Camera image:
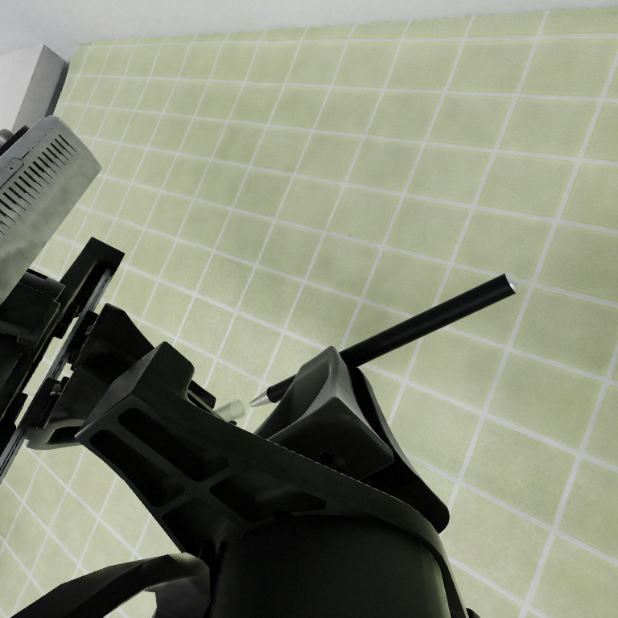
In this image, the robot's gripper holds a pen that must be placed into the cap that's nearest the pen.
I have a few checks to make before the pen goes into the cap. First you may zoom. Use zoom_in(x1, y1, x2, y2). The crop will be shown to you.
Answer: zoom_in(200, 340, 300, 440)
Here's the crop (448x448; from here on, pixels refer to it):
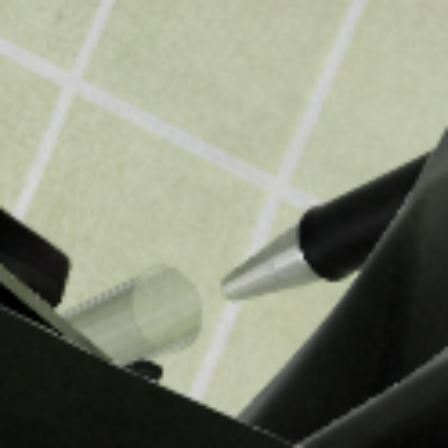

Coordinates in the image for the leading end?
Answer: (230, 289)

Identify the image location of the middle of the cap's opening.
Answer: (167, 308)

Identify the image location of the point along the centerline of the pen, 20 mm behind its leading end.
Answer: (355, 230)

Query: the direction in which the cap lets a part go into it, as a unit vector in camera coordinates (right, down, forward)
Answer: [-0.69, 0.41, 0.59]

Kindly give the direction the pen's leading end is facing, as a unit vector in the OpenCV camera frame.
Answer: [-0.74, 0.43, 0.52]

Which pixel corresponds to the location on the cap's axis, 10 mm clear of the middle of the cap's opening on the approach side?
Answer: (223, 282)

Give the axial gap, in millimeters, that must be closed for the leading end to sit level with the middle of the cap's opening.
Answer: 1.5 mm

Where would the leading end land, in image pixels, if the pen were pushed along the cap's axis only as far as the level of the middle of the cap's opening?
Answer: (222, 292)

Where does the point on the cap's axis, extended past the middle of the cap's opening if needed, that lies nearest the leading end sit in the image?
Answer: (175, 304)

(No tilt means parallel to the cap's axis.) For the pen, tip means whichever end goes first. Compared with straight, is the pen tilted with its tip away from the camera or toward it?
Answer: It's tilted with its tip toward the camera.

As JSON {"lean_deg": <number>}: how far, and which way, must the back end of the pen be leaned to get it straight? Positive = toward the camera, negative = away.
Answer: {"lean_deg": 5}

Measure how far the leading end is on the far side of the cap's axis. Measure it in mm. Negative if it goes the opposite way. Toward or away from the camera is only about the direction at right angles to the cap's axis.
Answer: 8.0

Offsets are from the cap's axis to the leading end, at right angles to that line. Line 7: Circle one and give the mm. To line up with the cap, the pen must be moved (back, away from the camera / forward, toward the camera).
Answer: Forward, toward the camera, 8.0 mm
